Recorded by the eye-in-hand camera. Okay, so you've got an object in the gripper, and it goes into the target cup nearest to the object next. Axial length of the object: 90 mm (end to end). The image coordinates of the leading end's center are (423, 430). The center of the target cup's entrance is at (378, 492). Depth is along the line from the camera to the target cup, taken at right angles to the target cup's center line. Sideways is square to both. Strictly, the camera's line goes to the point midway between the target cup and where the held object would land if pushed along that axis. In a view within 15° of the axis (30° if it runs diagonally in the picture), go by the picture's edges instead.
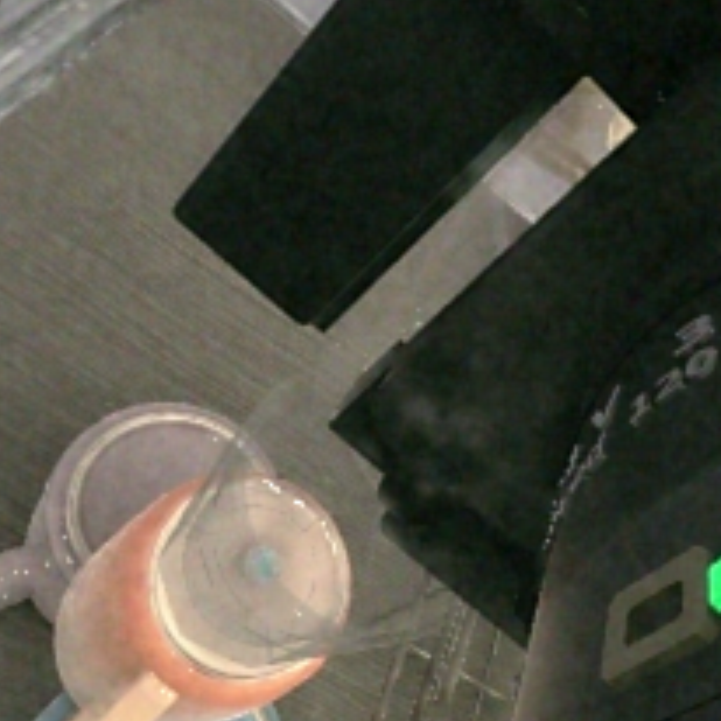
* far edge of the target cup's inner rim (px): (464, 435)
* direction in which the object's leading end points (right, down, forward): [-0.62, 0.39, 0.68]
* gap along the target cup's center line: 32.1 mm
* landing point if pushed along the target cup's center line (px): (364, 470)
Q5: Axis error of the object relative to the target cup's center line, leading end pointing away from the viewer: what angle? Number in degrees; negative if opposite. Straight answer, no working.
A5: 1
